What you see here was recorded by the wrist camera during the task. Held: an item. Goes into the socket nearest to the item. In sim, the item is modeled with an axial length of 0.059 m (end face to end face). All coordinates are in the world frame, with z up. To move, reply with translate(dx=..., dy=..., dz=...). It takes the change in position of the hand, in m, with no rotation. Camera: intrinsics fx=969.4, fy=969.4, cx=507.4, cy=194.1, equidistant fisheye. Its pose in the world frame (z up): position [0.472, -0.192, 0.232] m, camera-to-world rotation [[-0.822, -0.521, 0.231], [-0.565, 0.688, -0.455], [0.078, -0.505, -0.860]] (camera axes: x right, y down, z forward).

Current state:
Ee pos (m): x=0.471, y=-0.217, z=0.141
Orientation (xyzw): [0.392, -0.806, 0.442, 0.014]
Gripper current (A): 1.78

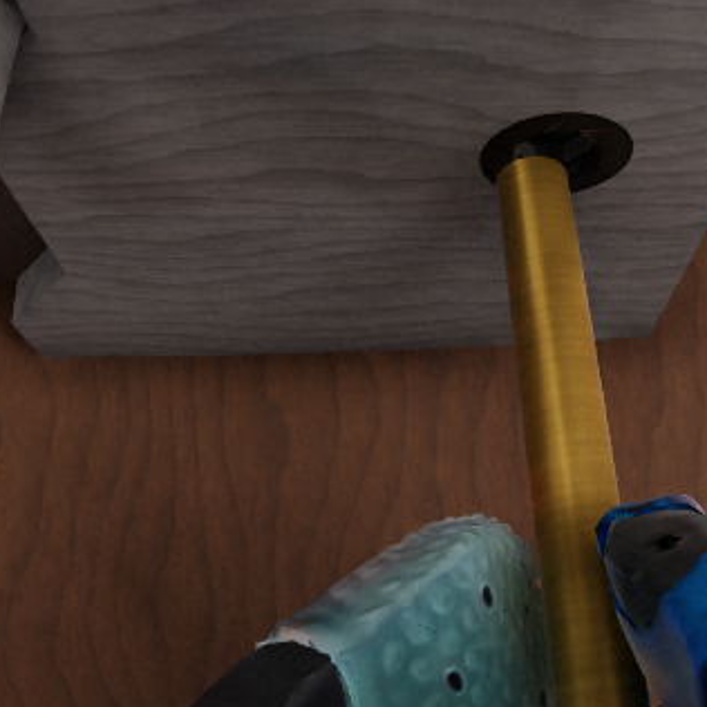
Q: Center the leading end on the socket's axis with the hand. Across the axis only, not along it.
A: translate(dx=-0.003, dy=-0.002, dz=-0.001)

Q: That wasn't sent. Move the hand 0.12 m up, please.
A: translate(dx=0.000, dy=0.000, dz=0.120)
